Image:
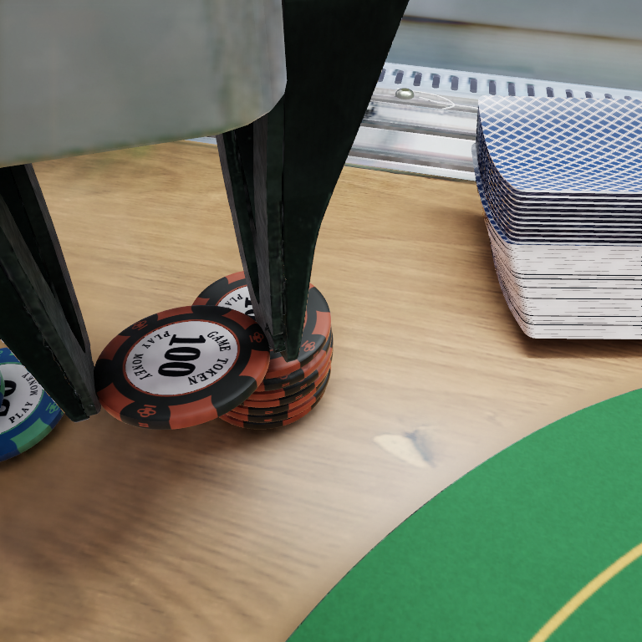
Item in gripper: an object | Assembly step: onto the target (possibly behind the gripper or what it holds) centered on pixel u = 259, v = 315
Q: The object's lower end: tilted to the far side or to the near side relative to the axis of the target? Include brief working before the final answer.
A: If it were straight, the object would be seen about 40° from end-on
It's seen about 50° from end-on
Its back end leans 50 - 40 = 10° to the far side, so its lower end points to the near side
Answer: Near side

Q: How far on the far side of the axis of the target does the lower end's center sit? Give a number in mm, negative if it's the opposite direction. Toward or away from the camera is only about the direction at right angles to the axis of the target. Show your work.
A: Lower end at (184, 365), target at (259, 315)
Gap along the axis ≈ 9.5 mm
Pushed straight on, it lands at (190, 389)
Its miss has a component of 62.5 px to the near side
Scale that way ≈ 2.92 px/mm
Offset = 62.5 / 2.92 = 21.4 mm
Answer: -21.4

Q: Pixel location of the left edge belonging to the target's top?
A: (185, 326)

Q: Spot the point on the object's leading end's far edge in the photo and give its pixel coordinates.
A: (182, 315)

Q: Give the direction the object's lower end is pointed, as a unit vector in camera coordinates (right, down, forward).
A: [0.05, 0.79, 0.61]

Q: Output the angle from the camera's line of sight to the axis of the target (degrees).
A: 44°

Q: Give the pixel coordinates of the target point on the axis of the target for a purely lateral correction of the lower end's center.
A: (257, 290)
